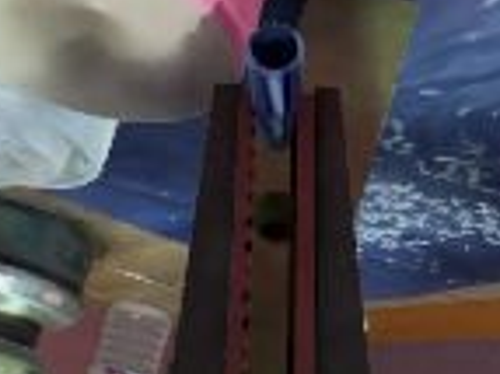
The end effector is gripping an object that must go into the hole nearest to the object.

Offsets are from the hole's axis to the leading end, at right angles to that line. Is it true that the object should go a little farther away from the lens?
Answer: No

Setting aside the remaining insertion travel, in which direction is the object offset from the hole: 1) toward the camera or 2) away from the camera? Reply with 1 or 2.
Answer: 2

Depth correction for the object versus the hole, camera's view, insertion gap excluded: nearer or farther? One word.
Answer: nearer

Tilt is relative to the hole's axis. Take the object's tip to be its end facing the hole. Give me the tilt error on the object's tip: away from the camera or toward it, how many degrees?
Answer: Away from the camera, 8°
